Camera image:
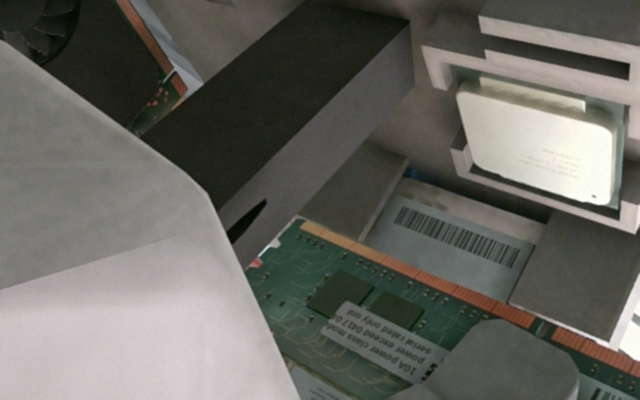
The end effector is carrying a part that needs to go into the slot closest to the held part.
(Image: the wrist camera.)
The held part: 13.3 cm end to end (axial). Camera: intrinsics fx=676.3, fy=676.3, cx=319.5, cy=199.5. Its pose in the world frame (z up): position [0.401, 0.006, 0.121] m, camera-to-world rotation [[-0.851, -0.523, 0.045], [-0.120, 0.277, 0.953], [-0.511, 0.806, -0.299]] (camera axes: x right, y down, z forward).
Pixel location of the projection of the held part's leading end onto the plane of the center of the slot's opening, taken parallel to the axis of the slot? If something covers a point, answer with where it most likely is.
[222, 246]

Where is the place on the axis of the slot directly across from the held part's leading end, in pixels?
[256, 261]

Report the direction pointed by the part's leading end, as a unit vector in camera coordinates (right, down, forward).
[-0.76, -0.30, 0.57]

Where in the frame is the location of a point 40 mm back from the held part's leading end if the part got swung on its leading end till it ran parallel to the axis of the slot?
[410, 337]

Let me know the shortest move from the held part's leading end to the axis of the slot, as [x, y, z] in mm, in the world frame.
[0.0, -0.1, -0.4]

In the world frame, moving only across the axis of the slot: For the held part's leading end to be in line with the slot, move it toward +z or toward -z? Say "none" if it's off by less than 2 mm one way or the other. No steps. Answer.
none

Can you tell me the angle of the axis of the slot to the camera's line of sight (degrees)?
53°

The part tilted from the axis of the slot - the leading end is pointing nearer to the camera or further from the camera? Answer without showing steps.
Further

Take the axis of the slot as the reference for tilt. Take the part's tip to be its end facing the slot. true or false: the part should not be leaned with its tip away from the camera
true

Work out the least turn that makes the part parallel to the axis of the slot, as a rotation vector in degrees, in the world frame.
[1, -1, -4]

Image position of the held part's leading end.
[255, 262]

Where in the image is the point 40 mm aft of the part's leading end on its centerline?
[404, 338]

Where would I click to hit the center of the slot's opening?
[223, 245]

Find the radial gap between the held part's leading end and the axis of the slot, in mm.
0.4 mm
